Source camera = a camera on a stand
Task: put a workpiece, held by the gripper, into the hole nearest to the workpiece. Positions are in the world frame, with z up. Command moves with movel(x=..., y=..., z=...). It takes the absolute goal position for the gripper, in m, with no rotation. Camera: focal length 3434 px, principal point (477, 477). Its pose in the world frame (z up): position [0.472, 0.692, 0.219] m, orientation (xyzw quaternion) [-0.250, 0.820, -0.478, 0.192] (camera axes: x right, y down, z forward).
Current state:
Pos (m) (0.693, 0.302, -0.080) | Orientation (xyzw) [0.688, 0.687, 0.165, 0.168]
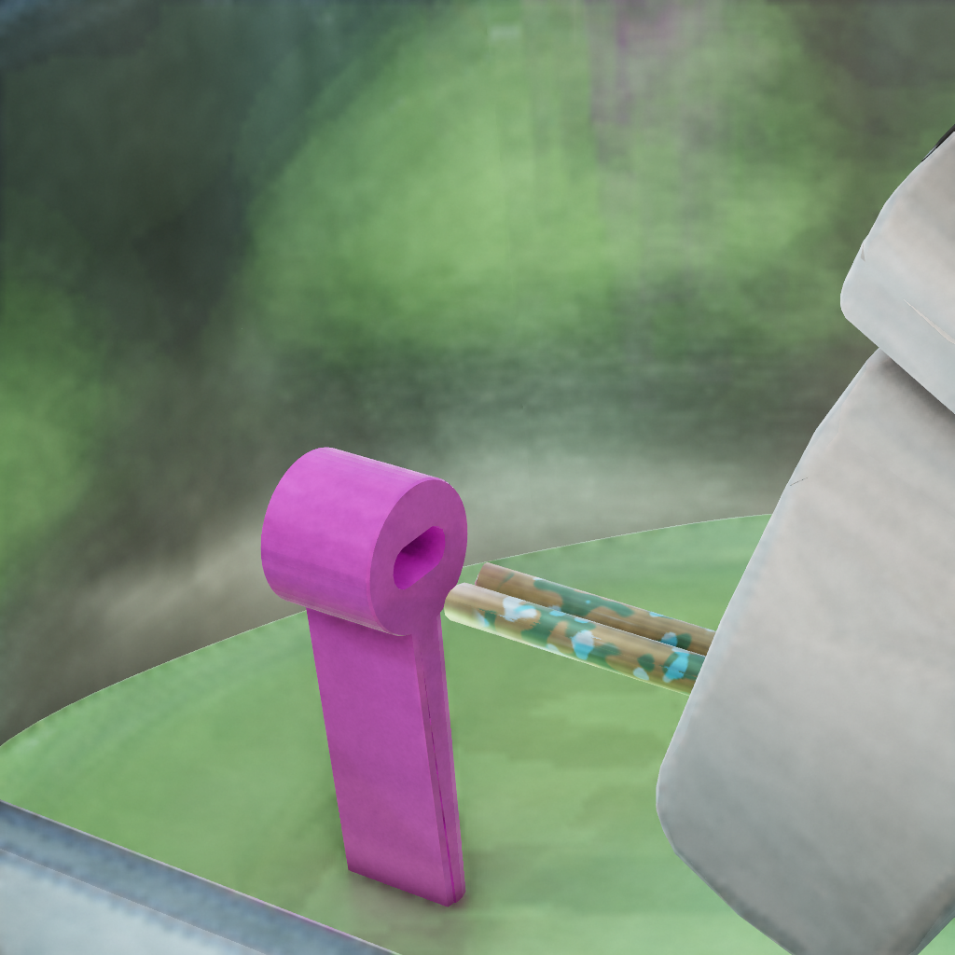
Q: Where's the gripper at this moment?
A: (0.693, 0.302, -0.080)
